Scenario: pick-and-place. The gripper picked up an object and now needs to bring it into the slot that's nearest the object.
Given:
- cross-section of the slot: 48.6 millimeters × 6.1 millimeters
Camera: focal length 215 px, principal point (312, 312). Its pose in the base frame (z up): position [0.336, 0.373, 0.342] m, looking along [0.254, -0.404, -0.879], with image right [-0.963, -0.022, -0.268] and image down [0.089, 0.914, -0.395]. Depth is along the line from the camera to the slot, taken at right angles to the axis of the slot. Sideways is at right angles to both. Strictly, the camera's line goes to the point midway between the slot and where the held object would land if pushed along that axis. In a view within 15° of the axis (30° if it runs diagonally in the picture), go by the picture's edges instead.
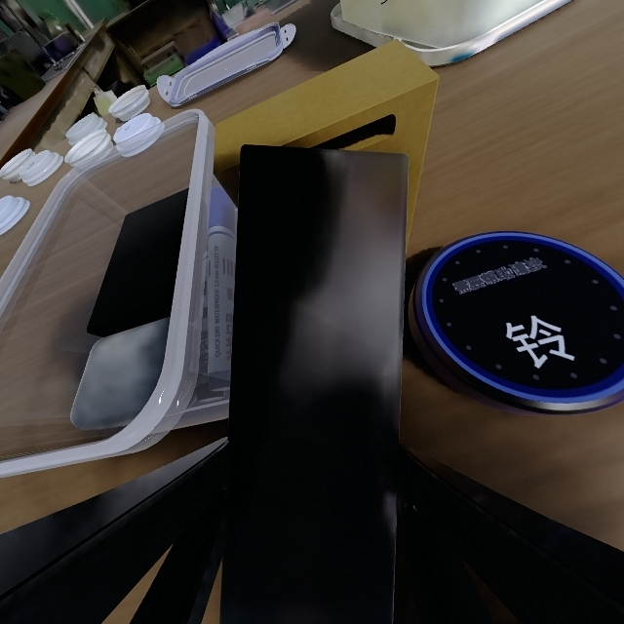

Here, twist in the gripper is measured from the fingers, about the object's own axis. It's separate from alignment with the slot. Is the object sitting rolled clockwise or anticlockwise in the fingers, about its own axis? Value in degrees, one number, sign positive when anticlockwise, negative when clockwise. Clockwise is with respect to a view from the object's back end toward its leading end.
-1
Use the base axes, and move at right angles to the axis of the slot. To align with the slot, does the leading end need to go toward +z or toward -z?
-z
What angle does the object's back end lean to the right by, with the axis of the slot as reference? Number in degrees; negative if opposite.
-21
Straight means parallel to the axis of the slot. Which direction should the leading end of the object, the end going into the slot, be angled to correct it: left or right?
left
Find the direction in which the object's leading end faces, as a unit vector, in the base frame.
[-0.12, -0.92, 0.37]
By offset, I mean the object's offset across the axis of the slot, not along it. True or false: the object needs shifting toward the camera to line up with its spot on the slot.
False
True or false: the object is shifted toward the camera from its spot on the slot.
True
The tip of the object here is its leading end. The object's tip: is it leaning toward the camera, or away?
toward
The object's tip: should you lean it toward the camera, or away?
away
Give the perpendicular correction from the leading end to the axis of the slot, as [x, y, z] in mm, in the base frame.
[1.2, 0.2, -4.7]
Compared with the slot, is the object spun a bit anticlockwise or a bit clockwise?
clockwise
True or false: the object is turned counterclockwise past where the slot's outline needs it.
False
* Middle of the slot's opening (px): (319, 155)
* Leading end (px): (325, 152)
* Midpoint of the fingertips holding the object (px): (312, 464)
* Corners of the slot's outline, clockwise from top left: (247, 174), (396, 111), (394, 135), (256, 190)
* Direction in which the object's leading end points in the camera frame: [0.04, -1.00, 0.01]
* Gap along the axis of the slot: 8.4 mm
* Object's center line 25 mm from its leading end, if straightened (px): (346, 210)
